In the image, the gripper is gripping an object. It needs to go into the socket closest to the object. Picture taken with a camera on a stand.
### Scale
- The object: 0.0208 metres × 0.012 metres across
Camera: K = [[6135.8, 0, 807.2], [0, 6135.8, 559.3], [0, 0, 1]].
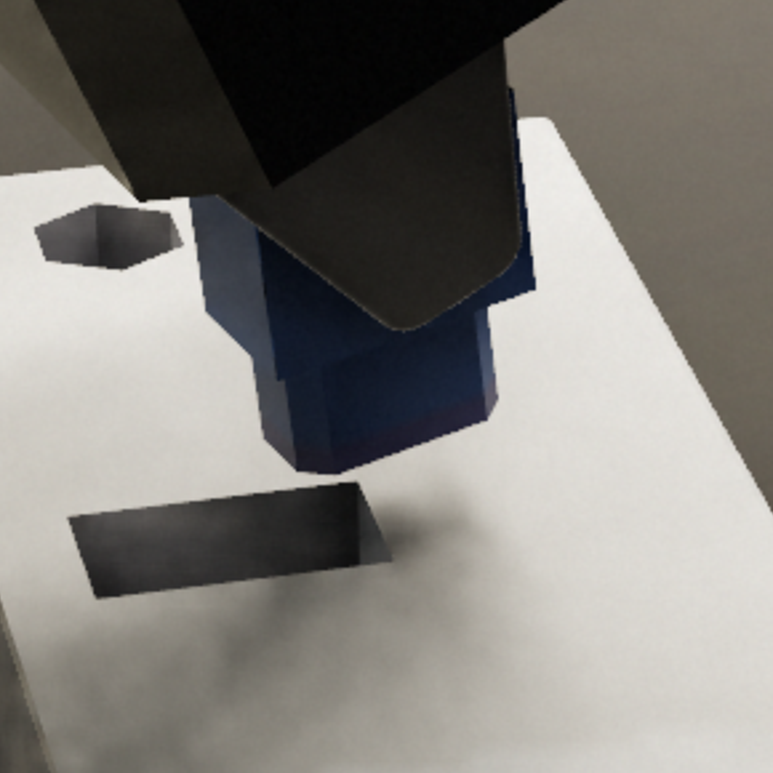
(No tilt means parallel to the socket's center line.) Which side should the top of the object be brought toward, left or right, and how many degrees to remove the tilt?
Right, 5°
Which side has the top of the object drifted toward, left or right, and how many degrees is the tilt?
Left, 5°
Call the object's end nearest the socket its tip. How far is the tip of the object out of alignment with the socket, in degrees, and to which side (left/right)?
5 degrees, right
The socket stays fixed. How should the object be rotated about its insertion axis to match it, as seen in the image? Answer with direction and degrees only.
clockwise 15 degrees
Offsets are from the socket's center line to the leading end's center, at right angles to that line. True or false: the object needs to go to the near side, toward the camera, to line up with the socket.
True
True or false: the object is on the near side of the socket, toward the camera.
False
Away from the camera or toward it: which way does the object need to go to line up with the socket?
toward
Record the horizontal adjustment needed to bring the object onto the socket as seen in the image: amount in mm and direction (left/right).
12 mm left
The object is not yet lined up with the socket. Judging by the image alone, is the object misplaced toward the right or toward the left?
Toward the right
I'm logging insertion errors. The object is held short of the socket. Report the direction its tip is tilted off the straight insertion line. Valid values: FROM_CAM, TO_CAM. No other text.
FROM_CAM
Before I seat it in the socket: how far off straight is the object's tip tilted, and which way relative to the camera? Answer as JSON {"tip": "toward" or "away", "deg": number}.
{"tip": "away", "deg": 4}
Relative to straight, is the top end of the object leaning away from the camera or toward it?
It leans 4 degrees toward the camera.
